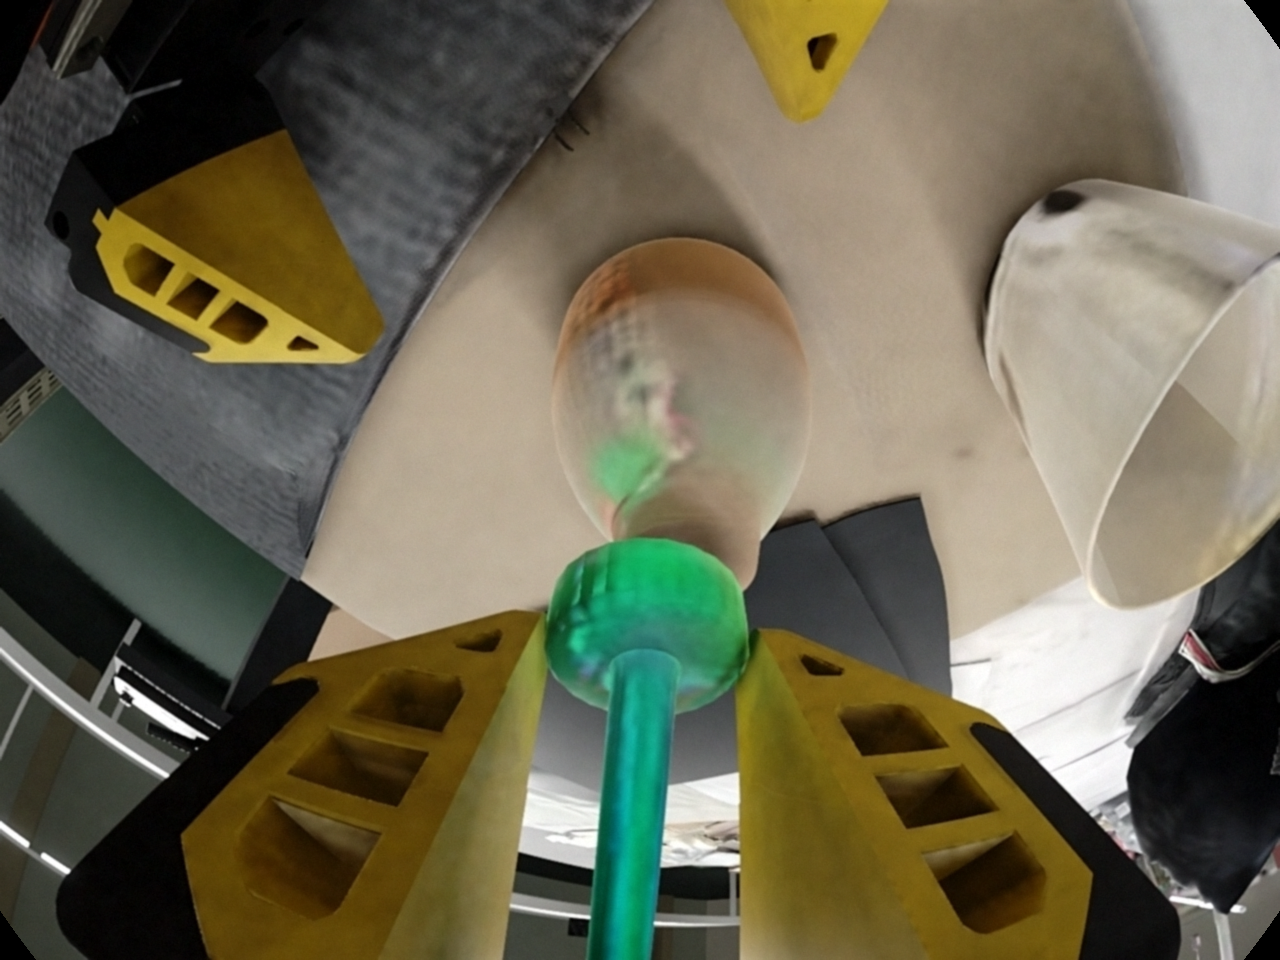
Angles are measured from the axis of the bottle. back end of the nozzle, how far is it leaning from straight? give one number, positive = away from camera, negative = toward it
-7°
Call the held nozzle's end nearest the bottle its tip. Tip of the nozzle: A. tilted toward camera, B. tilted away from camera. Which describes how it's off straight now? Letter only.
B
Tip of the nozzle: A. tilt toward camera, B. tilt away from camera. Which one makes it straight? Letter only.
A
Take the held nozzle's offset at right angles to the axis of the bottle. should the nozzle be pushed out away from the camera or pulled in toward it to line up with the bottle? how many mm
pulled in toward the camera, 1.7 mm
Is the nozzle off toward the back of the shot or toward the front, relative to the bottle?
Toward the back
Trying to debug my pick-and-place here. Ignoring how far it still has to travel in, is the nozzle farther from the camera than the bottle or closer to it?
Farther
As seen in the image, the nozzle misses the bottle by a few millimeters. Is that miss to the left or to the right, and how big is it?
To the left, 6.6 mm
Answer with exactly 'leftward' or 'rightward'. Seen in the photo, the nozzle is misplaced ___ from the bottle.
leftward
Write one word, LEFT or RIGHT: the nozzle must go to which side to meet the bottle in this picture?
RIGHT
